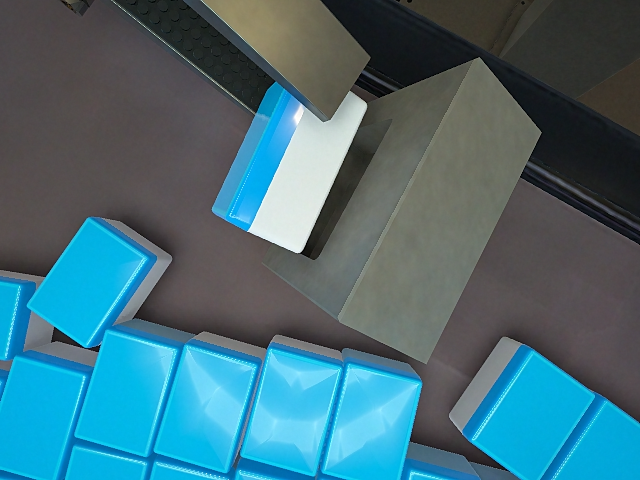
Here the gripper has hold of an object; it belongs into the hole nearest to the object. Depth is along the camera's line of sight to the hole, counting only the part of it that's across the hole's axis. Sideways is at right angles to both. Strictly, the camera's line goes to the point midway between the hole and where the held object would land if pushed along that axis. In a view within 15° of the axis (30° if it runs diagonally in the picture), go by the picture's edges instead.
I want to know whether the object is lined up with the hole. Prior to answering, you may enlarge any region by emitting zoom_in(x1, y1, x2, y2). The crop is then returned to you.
zoom_in(160, 50, 420, 310)
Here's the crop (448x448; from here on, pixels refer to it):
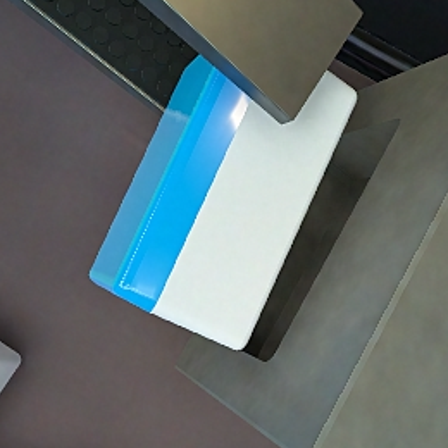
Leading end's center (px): (264, 223)
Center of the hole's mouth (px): (292, 237)
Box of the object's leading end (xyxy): [188, 90, 363, 354]
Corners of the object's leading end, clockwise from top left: (279, 125), (363, 90), (244, 354), (188, 326)
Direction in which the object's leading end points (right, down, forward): [0.82, 0.39, 0.42]
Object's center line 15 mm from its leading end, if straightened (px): (204, 181)
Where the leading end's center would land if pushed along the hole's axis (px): (292, 242)
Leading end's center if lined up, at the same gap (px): (265, 218)
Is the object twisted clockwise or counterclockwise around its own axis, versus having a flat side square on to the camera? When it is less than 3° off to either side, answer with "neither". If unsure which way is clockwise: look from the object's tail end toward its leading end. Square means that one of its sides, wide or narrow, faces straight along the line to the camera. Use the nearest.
Counterclockwise
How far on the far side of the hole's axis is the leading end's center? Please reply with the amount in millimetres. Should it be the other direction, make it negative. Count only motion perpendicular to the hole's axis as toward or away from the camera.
-1.5
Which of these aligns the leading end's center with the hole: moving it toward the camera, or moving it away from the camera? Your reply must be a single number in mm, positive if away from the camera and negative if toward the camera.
1.5
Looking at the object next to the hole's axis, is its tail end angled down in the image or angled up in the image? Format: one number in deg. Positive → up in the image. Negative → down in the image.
-5
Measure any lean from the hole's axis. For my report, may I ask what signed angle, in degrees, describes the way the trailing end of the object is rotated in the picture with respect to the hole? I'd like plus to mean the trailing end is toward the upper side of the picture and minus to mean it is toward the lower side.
-5°
